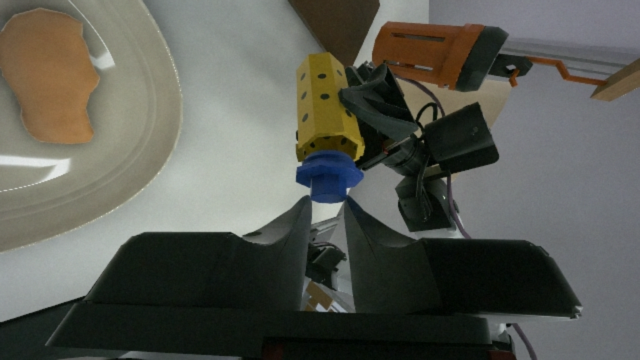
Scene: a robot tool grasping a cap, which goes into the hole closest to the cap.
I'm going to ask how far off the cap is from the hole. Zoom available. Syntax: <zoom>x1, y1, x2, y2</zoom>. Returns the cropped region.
<zoom>270, 100, 390, 220</zoom>
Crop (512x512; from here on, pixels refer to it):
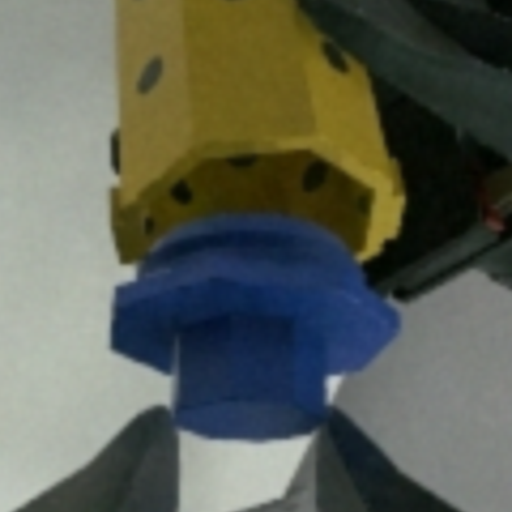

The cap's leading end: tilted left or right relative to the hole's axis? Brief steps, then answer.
Leading end at x=249, y=262
20 mm back along its center line: x=247, y=370
If it were straight, that would be at x=261, y=362
The difference has a component of 15.4 px left
At about 6.12 px/mm, that's 15.4 / 6.12 = 2.5 mm
Its back end leans asin(2.5 / 20) = 7° that way, so its leading end points right
So: Right

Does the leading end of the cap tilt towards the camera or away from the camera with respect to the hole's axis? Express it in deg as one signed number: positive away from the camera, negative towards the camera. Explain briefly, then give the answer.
Leading end at x=249, y=262
20 mm back along its center line: x=247, y=370
If it were straight, that would be at x=261, y=362
The difference has a component of 8.8 px away from the camera
At about 2.9 px/mm, that's 8.8 / 2.9 = 3.0 mm
Its back end leans asin(3.0 / 20) = 9° that way, so its leading end points towards the camera
So: -9

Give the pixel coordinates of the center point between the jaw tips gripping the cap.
x=244, y=389

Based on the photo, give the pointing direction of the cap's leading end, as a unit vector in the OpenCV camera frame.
[0.03, -0.93, 0.36]

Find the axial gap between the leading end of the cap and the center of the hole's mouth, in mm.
6.1 mm

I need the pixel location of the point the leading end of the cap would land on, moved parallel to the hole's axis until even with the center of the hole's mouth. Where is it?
x=246, y=234

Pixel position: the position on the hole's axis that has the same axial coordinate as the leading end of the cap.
x=261, y=260

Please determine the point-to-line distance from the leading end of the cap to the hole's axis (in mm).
2.0 mm

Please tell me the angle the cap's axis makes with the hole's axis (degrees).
11°
